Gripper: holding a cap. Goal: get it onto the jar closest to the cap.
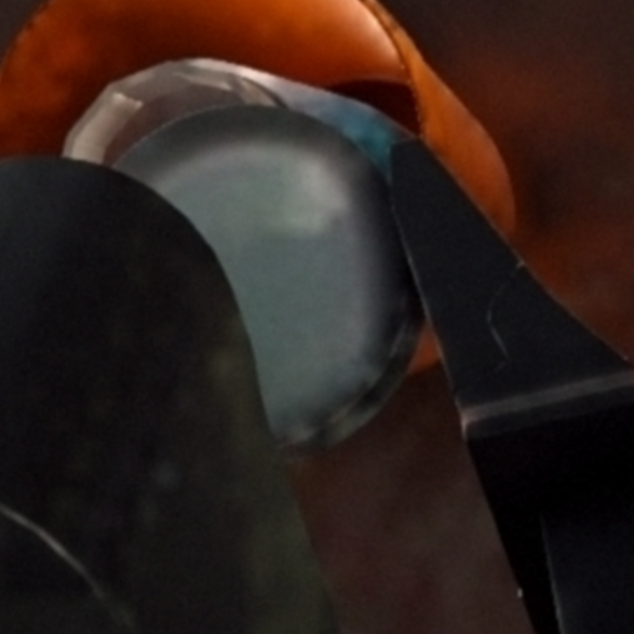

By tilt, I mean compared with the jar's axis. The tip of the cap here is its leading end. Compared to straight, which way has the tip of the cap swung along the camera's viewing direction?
Away from the camera
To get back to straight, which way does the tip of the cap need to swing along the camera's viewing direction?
Toward the camera
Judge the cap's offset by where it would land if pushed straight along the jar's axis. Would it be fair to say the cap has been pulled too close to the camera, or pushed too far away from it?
pulled
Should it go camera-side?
No.
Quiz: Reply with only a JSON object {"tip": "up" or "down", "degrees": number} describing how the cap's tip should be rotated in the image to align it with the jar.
{"tip": "up", "degrees": 11}
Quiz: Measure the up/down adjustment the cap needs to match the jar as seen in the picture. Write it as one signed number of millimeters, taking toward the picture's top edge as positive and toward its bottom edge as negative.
+10.6 mm
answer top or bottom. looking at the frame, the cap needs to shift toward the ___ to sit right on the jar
top
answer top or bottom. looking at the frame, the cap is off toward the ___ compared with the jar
bottom
